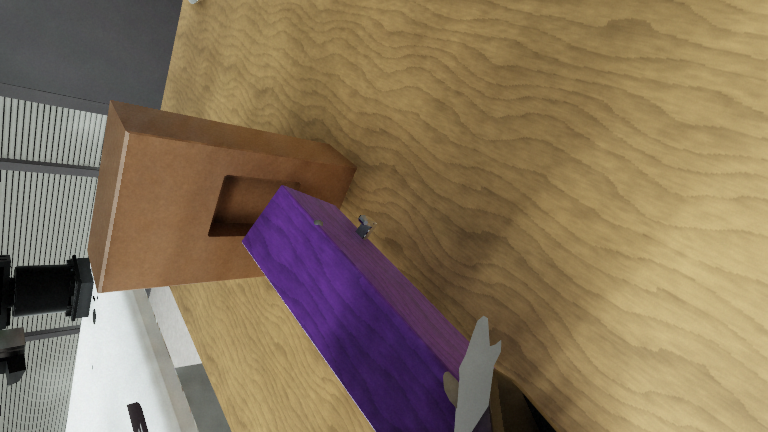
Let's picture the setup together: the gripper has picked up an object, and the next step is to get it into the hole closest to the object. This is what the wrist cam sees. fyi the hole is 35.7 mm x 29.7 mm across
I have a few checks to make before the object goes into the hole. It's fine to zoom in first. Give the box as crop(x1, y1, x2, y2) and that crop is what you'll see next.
crop(160, 22, 570, 432)
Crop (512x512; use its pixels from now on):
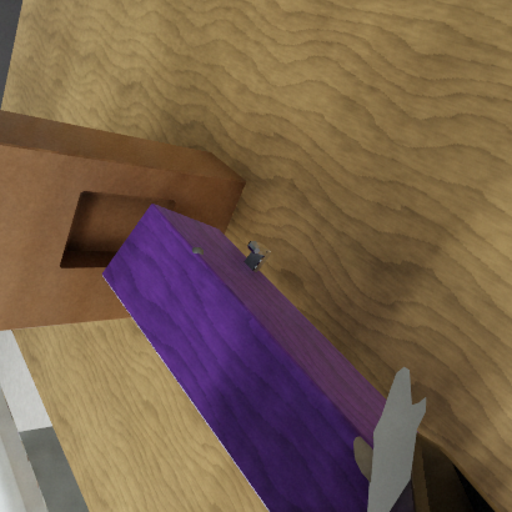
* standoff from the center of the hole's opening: 19.9 mm
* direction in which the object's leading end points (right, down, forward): [-0.63, -0.59, 0.51]

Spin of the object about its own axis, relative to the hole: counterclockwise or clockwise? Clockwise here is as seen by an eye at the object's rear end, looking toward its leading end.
clockwise
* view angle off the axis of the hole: 40°
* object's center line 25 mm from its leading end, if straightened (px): x=201, y=294

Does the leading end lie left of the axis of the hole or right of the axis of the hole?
right

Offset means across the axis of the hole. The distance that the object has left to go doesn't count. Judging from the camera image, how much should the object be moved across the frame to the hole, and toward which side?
7.7 mm toward the left
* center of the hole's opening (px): x=120, y=232

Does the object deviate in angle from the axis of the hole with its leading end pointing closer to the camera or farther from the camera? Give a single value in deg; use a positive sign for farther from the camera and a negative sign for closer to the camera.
-6

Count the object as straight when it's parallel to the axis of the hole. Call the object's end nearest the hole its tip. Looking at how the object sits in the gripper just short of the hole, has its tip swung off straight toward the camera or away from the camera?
Its tip has swung 6° toward the camera.
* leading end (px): x=163, y=249
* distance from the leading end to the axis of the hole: 7.8 mm
